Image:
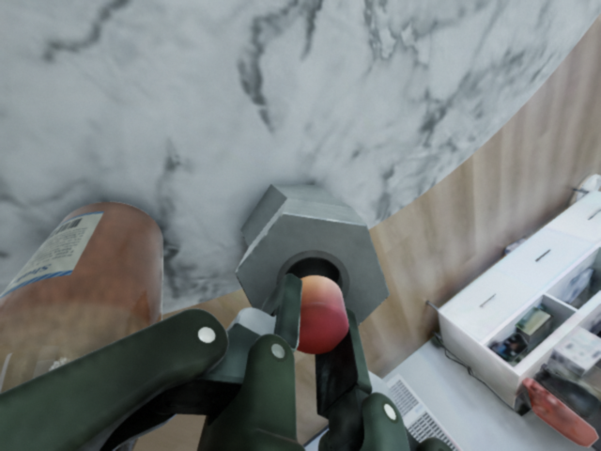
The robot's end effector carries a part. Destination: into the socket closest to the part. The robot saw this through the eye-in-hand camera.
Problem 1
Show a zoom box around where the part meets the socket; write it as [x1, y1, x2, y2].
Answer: [240, 230, 380, 370]
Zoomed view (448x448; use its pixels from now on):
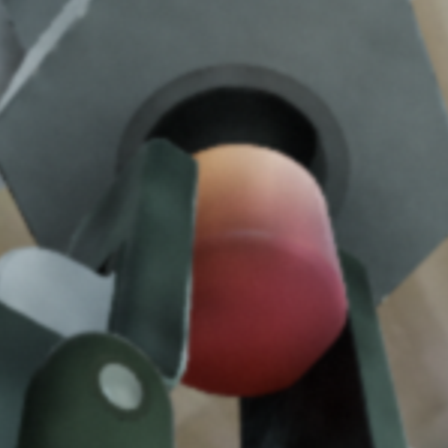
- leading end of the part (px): (235, 221)
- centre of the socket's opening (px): (232, 173)
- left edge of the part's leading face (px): (145, 226)
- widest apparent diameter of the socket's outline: 188 px
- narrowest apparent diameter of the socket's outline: 167 px
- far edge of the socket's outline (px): (238, 255)
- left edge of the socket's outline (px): (138, 178)
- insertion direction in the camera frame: [0.01, -0.28, 0.96]
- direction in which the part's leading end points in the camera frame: [0.01, -0.35, 0.93]
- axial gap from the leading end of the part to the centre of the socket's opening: 12 mm
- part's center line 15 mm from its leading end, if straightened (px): (240, 290)
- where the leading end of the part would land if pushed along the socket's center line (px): (232, 177)
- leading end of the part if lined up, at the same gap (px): (235, 217)
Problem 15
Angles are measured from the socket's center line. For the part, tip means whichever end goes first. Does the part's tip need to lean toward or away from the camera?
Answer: It needs to lean away from the camera.
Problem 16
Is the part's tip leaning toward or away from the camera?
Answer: It's leaning toward the camera.
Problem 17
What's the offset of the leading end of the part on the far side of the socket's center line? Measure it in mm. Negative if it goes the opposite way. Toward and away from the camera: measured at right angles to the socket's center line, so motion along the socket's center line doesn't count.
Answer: 1
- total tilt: 5°
